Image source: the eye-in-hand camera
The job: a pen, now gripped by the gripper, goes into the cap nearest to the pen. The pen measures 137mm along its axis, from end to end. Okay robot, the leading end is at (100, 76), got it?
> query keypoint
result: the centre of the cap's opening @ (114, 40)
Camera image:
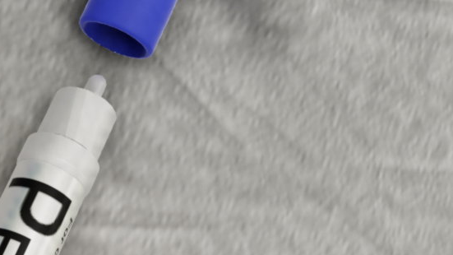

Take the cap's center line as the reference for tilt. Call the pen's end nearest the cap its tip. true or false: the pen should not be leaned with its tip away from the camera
true
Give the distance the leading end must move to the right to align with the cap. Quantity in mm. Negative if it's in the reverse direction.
0
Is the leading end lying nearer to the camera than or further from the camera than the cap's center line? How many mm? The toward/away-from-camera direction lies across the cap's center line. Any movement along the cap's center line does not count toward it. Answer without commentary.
nearer, 3 mm
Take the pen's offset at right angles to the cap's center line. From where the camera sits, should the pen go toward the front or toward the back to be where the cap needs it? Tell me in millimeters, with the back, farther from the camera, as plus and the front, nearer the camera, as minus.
+3 mm
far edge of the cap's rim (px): (110, 49)
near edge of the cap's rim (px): (119, 29)
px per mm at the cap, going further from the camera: 1.5
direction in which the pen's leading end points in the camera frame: [0.36, -0.80, 0.48]
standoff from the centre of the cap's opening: 9 mm
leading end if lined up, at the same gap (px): (96, 79)
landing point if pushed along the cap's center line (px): (118, 37)
